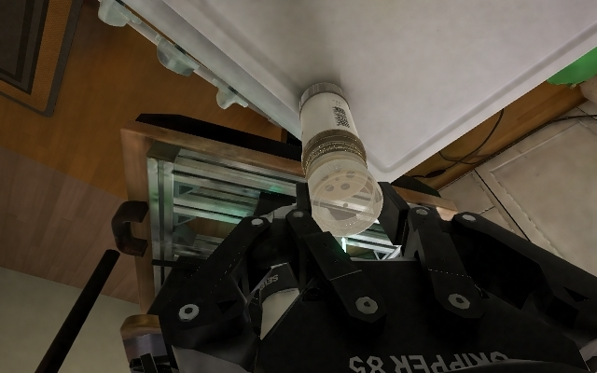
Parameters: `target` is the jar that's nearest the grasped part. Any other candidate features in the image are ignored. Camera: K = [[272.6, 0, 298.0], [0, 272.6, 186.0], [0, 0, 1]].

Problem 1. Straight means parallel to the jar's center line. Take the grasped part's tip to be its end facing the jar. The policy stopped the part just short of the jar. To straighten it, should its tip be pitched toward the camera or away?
Its tip should be pitched toward the camera.

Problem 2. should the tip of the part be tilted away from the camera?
no

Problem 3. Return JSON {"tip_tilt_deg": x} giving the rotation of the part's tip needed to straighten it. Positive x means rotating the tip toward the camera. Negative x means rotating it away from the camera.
{"tip_tilt_deg": 17}

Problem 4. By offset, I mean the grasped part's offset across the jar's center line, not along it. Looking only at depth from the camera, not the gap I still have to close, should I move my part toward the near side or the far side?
Toward the near side.

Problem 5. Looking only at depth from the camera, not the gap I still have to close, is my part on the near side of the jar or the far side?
It's on the far side.

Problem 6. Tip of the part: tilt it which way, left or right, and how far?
5° to the right

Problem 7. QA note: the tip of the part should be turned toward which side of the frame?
Right

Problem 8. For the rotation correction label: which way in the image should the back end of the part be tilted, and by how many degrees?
Left, 5°
